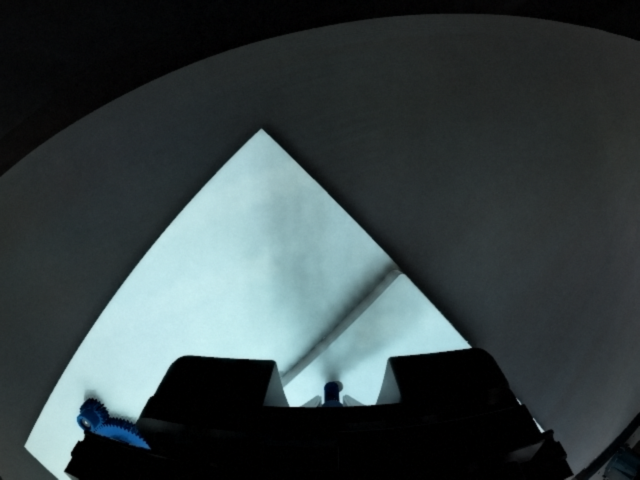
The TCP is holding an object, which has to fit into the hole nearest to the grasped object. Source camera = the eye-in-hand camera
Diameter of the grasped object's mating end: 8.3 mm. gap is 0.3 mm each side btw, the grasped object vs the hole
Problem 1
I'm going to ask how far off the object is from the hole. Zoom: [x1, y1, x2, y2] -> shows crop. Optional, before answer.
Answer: [290, 340, 390, 440]
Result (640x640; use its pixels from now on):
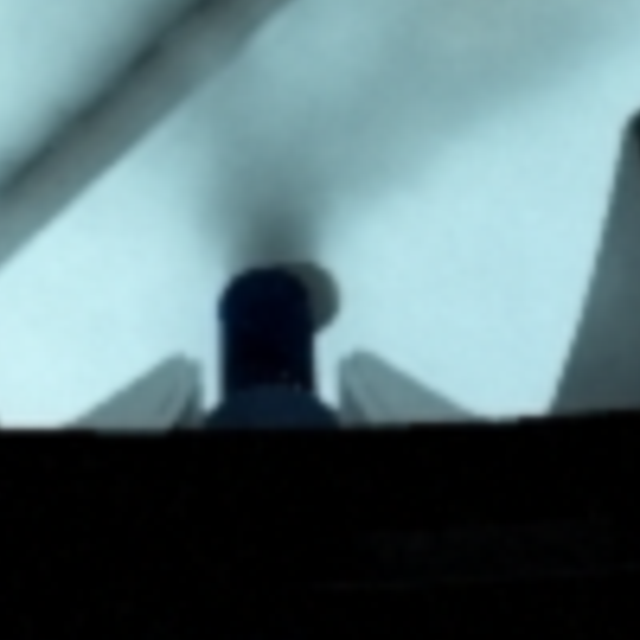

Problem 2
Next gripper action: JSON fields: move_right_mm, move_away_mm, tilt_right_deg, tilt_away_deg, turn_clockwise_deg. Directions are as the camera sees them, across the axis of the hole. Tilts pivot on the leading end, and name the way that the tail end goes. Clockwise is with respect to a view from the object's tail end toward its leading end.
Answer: {"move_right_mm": 2.5, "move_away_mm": 3.3, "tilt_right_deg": 8, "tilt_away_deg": -2, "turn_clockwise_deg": 0}

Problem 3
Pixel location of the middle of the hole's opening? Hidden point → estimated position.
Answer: (293, 302)

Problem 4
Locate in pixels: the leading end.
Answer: (264, 300)

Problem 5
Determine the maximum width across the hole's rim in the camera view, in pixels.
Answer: 97

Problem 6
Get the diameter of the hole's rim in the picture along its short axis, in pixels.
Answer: 77

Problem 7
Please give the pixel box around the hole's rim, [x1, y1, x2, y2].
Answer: [244, 261, 341, 341]

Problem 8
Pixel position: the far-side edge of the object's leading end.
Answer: (275, 335)

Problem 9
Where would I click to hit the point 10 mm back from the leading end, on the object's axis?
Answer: (266, 366)

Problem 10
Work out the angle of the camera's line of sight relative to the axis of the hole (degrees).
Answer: 33

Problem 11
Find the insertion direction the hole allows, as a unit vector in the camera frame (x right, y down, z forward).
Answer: [-0.11, -0.08, 0.99]

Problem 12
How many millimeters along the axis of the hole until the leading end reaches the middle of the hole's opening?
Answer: 3.5 mm

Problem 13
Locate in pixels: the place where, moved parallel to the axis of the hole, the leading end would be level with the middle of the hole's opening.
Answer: (259, 281)

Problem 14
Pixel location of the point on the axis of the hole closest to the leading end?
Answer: (299, 321)
